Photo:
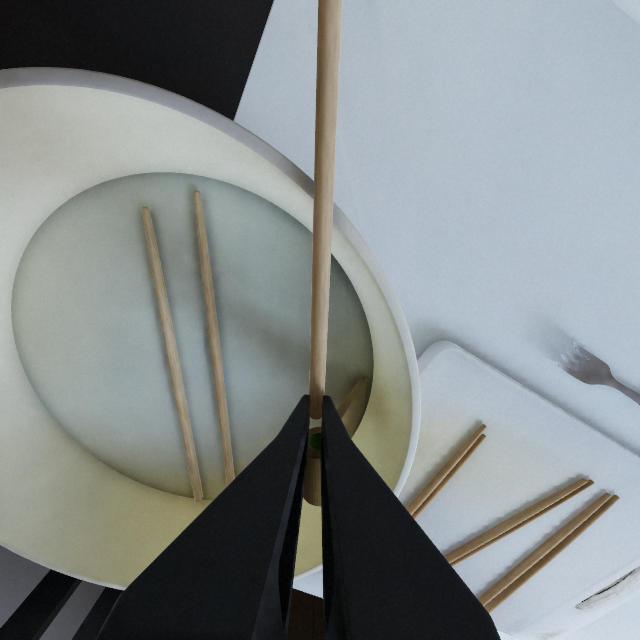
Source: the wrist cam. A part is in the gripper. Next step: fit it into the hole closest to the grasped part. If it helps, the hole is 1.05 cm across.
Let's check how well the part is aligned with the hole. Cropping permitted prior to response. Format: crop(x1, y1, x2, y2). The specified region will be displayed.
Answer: crop(250, 360, 380, 490)
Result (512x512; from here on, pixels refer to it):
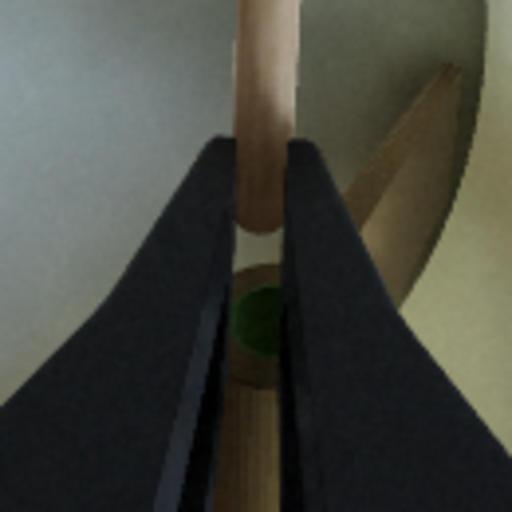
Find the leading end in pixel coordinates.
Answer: (260, 217)
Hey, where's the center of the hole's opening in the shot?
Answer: (276, 319)
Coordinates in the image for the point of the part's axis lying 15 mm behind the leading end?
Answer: (263, 107)
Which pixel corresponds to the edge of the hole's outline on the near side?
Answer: (275, 356)
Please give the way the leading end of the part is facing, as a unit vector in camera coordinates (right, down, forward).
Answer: [-0.03, 0.95, 0.30]
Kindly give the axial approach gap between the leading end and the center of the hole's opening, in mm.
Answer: 15
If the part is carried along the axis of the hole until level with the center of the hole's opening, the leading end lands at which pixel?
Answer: (257, 319)
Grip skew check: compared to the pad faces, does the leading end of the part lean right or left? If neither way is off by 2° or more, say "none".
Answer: none
